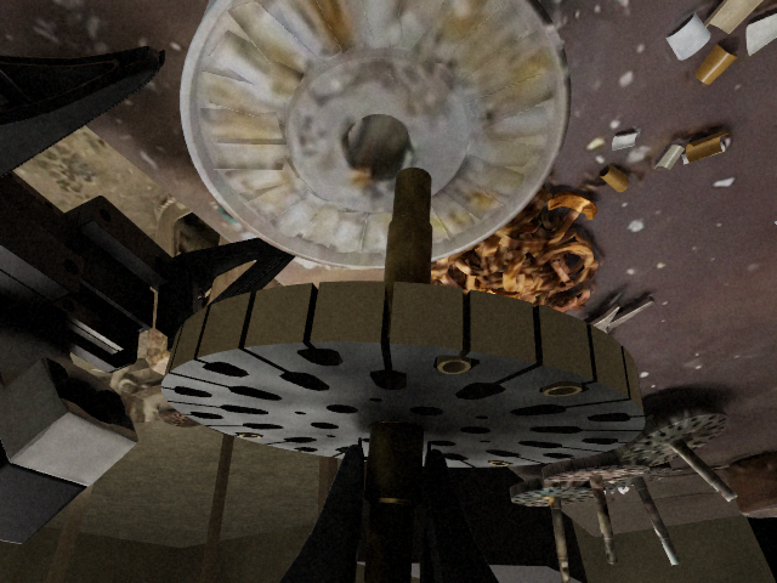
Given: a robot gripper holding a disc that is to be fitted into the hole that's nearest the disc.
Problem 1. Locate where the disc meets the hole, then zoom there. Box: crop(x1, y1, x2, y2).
crop(260, 10, 530, 280)
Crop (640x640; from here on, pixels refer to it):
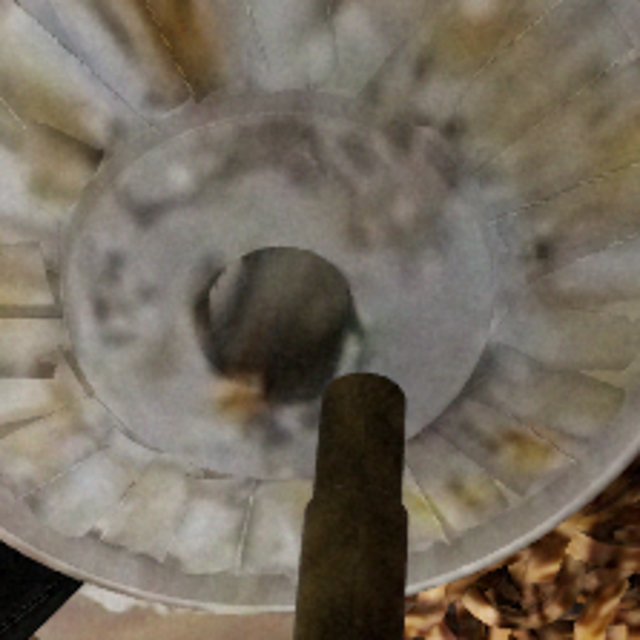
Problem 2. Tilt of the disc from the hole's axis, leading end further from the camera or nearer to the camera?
nearer
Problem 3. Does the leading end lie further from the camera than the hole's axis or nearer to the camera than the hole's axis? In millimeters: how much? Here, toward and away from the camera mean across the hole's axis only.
11.3 mm further
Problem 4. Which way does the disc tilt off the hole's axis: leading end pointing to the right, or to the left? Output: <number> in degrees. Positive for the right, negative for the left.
+8
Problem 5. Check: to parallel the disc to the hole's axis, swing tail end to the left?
no
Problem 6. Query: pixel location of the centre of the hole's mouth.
(280, 323)
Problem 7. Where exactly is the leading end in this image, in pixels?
(363, 400)
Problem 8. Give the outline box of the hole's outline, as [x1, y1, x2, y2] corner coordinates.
[197, 248, 364, 390]
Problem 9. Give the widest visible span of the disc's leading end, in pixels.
85
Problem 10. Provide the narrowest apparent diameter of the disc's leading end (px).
57
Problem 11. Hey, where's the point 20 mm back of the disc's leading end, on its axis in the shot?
(356, 506)
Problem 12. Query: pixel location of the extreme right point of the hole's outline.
(364, 314)
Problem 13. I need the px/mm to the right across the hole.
6.6
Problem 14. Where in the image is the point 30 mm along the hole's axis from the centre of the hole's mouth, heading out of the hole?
(288, 459)
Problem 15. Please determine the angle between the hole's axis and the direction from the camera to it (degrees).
36
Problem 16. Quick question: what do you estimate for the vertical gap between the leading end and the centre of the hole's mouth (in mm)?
6.0
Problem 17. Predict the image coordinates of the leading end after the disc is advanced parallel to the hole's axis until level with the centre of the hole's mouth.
(360, 375)
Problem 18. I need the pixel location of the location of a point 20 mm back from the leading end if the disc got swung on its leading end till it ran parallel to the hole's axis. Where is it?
(374, 491)
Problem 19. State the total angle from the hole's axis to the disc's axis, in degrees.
12
